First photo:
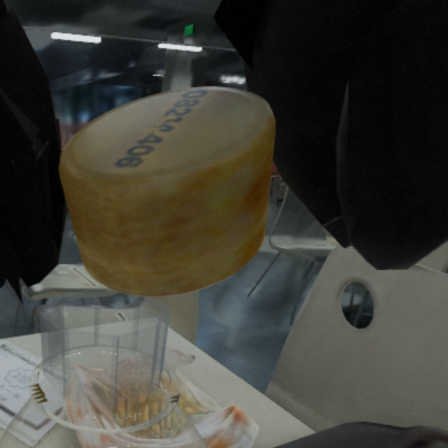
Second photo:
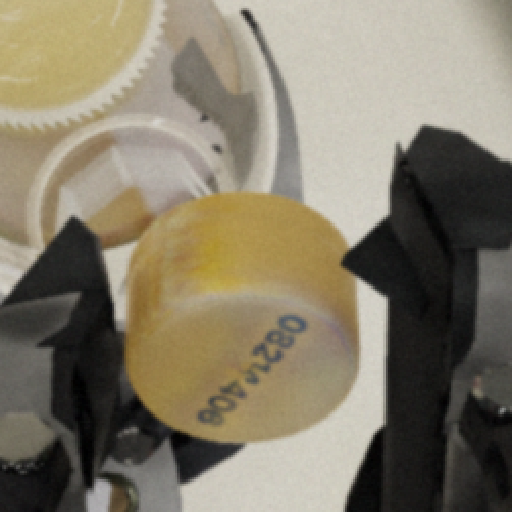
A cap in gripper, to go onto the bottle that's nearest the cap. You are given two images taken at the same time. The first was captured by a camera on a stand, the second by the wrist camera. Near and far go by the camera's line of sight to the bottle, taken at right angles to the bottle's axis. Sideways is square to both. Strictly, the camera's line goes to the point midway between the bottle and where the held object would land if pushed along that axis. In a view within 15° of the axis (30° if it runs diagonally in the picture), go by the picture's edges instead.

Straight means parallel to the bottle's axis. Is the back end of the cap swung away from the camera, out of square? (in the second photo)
Yes

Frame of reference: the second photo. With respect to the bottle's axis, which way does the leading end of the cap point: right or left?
right

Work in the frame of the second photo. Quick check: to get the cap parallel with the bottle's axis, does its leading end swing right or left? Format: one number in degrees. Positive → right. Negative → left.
-19
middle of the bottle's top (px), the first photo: [105, 309]
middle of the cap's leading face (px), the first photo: [167, 237]
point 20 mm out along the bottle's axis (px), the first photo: [110, 190]
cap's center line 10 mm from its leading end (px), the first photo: [162, 179]
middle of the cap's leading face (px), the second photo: [241, 274]
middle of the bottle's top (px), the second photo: [150, 258]
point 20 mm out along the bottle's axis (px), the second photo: [179, 318]
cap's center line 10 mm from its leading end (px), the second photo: [242, 330]
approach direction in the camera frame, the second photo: [-0.23, -0.38, 0.90]
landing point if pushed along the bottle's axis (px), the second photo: [220, 238]
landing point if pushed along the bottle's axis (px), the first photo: [158, 308]

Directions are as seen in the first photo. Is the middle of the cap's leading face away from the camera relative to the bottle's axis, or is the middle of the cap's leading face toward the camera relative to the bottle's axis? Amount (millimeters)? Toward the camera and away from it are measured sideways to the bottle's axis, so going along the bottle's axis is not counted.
2 mm away

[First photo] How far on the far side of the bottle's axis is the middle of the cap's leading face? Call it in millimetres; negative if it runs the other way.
2
